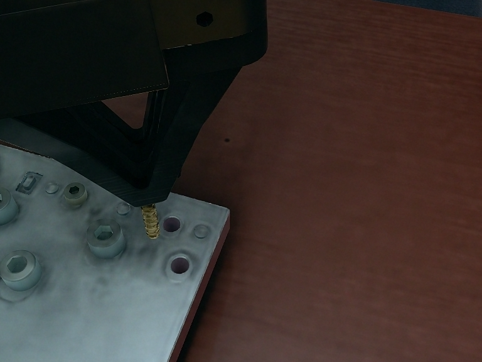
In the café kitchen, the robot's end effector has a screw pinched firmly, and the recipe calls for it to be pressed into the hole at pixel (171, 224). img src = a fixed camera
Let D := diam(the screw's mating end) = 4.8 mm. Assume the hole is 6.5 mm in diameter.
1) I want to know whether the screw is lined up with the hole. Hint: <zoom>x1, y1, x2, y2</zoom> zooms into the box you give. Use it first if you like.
<zoom>110, 170, 210, 270</zoom>
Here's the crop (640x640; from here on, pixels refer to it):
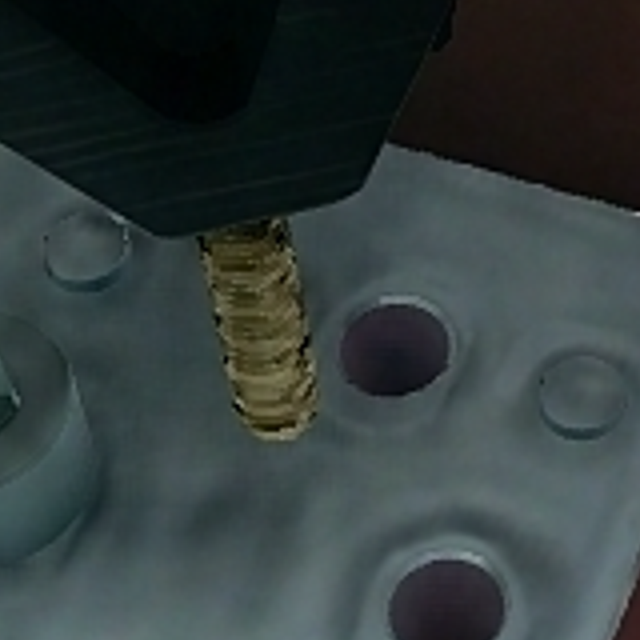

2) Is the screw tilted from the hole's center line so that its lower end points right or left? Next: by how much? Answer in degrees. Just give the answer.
0 degrees

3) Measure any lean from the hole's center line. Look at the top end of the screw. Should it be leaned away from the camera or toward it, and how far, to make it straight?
Toward the camera, 2 degrees

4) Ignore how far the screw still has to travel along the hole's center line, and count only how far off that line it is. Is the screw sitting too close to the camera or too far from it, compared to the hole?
Too close

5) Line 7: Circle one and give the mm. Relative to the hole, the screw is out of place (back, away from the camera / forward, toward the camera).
Forward, toward the camera, 5.6 mm

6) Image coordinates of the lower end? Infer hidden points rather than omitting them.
(281, 417)

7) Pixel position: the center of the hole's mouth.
(394, 346)

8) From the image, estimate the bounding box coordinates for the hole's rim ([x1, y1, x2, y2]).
[339, 300, 449, 393]

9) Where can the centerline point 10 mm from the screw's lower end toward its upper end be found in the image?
(261, 316)

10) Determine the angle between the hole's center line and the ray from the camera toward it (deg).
33

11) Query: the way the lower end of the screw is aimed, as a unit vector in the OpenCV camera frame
[-0.01, 0.63, 0.78]

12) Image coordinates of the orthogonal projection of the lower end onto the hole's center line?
(389, 312)

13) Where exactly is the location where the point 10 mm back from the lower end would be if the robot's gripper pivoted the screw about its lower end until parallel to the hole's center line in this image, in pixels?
(260, 321)
